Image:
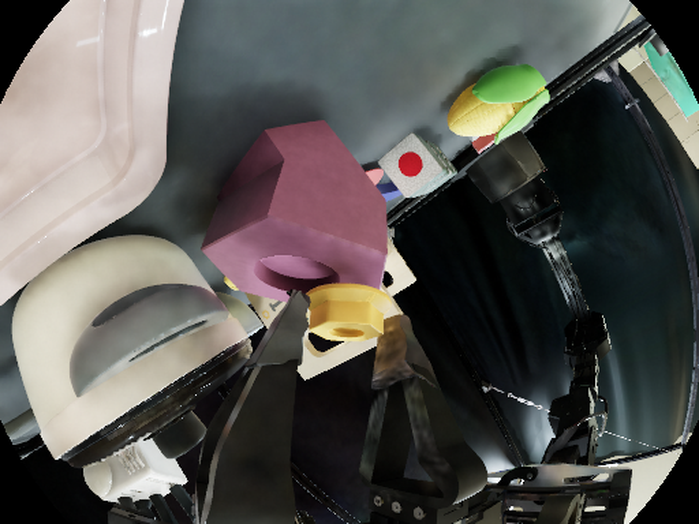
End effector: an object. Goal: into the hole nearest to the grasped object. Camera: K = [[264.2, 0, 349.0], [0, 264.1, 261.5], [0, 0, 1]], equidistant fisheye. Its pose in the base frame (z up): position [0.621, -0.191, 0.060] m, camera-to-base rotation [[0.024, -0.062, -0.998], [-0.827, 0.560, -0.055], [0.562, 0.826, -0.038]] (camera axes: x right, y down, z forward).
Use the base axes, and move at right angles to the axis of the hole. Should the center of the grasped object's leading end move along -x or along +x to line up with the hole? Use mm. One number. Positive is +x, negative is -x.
0.5
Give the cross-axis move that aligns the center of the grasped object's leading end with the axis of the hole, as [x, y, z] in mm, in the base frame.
[0.5, 16.9, -13.6]
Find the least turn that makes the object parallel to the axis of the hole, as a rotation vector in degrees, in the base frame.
[0, -2, 2]
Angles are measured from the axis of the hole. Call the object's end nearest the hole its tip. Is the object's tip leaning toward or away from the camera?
It's leaning away from the camera.
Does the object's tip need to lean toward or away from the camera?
It needs to lean toward the camera.
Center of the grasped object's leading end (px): [347, 301]
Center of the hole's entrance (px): [296, 277]
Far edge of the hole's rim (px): [298, 293]
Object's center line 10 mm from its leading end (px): [346, 325]
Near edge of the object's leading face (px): [354, 282]
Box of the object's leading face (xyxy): [304, 282, 391, 316]
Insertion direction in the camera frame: [0.05, -0.88, 0.47]
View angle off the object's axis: 67°
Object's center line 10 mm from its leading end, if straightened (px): [346, 326]
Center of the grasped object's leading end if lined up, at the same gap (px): [293, 297]
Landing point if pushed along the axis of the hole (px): [348, 281]
